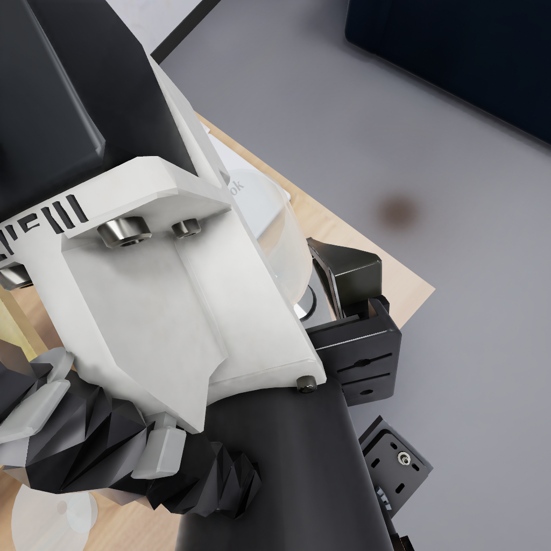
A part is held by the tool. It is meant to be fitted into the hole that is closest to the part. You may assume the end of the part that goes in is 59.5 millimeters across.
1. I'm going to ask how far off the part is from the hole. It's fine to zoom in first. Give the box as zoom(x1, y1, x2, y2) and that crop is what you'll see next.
zoom(260, 250, 360, 350)
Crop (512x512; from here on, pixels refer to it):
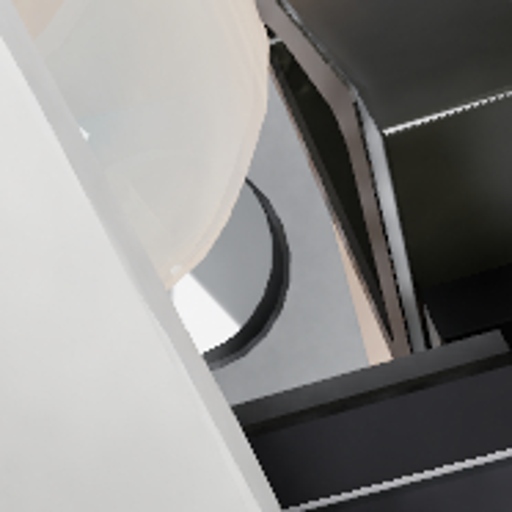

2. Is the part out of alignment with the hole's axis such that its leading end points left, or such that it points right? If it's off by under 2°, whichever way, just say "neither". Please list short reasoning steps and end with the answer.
Leading end at [164, 250]
50 mm back along its center line: [130, 211]
If it were straight, that would be at [153, 244]
The difference has a component of 23.6 px left
At about 4.27 px/mm, that's 23.6 / 4.27 = 5.5 mm
Its tail end leans asin(5.5 / 50) = 6° that way, so its leading end points right
=> right

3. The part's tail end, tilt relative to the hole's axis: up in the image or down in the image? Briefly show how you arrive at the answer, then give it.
Leading end at [164, 250]
50 mm back along its center line: [130, 211]
If it were straight, that would be at [153, 244]
The difference has a component of 33.4 px up in the image
At about 4.32 px/mm, that's 33.4 / 4.32 = 7.7 mm
Its tail end leans asin(7.7 / 50) = 9° that way, so its leading end points down in the image
=> up

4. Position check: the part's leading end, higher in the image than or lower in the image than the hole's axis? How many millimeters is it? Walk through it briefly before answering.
Leading end at [164, 250], hole at [180, 263]
Gap along the axis ≈ 5.9 mm
Pushed straight in, it lands at [165, 251]
Its miss has a component of 12.1 px up in the image
Scale that way ≈ 3.52 px/mm
Offset = 12.1 / 3.52 = 3.4 mm
=> higher, 3.4 mm
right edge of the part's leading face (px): [272, 248]
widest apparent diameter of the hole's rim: 221 px
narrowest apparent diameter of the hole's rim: 216 px
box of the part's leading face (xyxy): [62, 148, 272, 359]
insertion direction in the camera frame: [0.14, 0.15, 0.98]
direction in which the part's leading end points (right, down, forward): [0.24, 0.30, 0.92]
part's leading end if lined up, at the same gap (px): [179, 263]
